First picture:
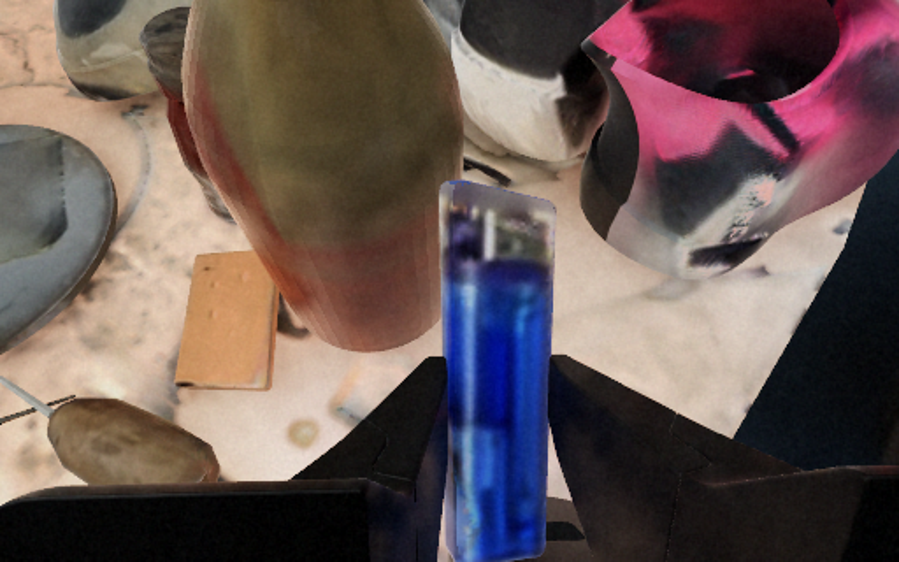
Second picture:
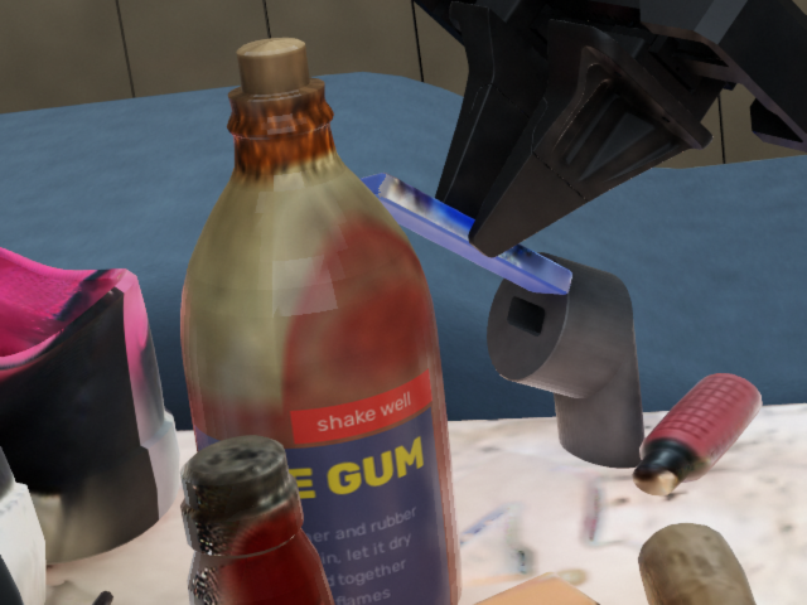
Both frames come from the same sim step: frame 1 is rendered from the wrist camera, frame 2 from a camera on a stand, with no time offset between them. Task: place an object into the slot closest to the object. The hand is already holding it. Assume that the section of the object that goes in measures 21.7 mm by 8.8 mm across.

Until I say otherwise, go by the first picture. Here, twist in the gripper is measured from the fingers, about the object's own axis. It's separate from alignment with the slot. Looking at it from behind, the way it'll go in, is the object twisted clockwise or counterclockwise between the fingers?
counterclockwise
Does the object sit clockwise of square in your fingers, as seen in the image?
No
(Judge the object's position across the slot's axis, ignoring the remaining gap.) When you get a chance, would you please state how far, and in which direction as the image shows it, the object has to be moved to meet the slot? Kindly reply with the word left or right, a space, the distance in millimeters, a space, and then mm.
right 10.0 mm
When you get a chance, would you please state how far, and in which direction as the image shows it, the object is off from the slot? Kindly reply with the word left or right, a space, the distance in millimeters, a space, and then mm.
left 10.0 mm
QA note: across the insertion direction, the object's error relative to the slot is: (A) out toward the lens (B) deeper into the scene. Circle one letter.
A
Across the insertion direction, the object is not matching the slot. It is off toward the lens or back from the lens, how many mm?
Toward the lens, 15.9 mm.
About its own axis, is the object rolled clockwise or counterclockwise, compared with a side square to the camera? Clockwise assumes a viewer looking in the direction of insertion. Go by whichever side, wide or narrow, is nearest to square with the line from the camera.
counterclockwise
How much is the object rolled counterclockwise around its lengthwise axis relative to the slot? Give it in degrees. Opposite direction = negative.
11
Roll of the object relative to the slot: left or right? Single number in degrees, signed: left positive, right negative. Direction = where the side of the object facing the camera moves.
-11
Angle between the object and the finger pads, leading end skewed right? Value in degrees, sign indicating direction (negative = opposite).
0
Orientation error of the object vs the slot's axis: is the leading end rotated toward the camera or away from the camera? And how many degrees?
9° away
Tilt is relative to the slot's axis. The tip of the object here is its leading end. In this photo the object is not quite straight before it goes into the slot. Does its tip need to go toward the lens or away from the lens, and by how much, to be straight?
Toward the lens, 9°
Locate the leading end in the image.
(494, 553)
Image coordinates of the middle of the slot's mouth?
(536, 531)
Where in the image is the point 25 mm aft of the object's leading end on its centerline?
(495, 449)
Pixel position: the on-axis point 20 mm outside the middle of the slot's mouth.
(536, 452)
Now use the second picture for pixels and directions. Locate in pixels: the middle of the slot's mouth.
(525, 316)
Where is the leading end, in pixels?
(554, 283)
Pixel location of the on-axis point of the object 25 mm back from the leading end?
(498, 254)
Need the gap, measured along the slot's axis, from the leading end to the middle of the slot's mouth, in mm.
2.1
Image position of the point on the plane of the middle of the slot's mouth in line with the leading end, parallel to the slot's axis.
(558, 284)
